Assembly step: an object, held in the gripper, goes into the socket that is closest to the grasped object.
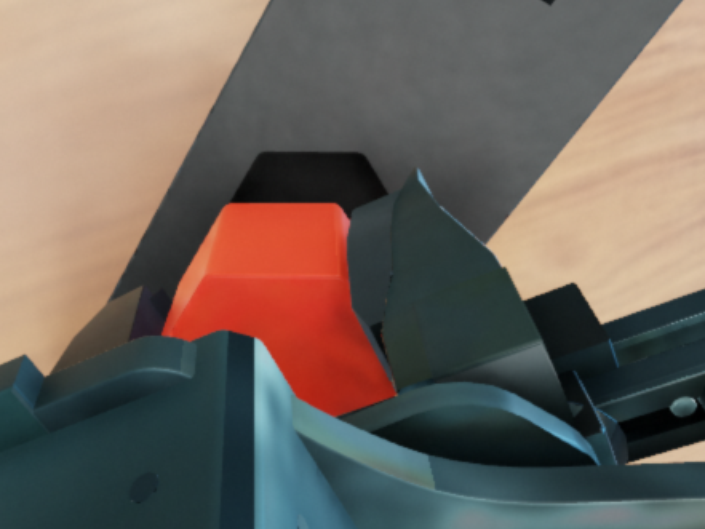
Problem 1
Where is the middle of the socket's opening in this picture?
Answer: (311, 234)
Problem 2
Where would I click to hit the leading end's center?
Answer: (283, 288)
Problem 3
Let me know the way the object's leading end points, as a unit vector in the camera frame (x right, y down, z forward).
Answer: [0.11, -0.46, 0.88]
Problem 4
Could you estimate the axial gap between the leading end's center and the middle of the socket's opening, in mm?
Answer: 17.2 mm
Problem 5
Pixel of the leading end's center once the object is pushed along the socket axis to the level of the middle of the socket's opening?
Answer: (292, 247)
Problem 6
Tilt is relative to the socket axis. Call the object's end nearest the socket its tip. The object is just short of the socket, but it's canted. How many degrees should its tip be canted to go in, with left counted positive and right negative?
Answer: -4°
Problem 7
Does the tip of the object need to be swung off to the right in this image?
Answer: Yes.
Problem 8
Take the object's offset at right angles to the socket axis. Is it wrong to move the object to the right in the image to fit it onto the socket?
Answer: No
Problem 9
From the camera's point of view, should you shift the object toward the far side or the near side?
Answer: The near side
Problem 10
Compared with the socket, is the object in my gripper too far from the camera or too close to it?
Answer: It's too far from the camera.
